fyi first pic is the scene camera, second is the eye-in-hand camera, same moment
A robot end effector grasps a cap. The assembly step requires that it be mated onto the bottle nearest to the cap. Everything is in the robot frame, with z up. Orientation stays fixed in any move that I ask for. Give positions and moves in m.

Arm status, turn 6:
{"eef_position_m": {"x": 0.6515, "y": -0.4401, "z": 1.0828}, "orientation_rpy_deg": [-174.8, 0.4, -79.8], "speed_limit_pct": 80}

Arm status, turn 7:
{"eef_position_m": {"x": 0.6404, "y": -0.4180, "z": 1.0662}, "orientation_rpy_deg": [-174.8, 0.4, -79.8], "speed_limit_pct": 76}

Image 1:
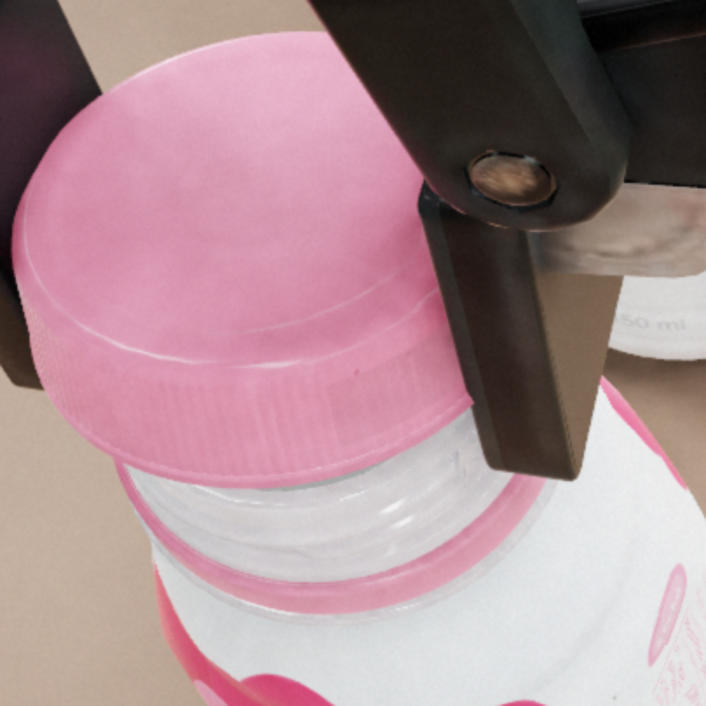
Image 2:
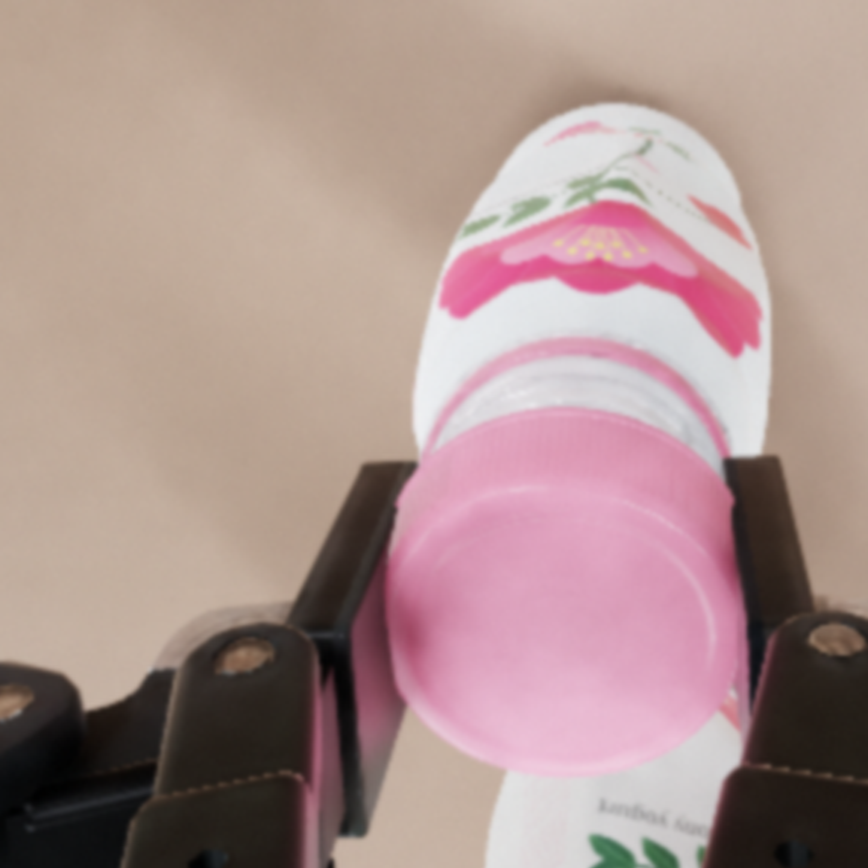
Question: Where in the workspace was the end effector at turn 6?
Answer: {"x": 0.6515, "y": -0.4401, "z": 1.0828}
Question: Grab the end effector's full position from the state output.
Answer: {"x": 0.6404, "y": -0.4180, "z": 1.0662}
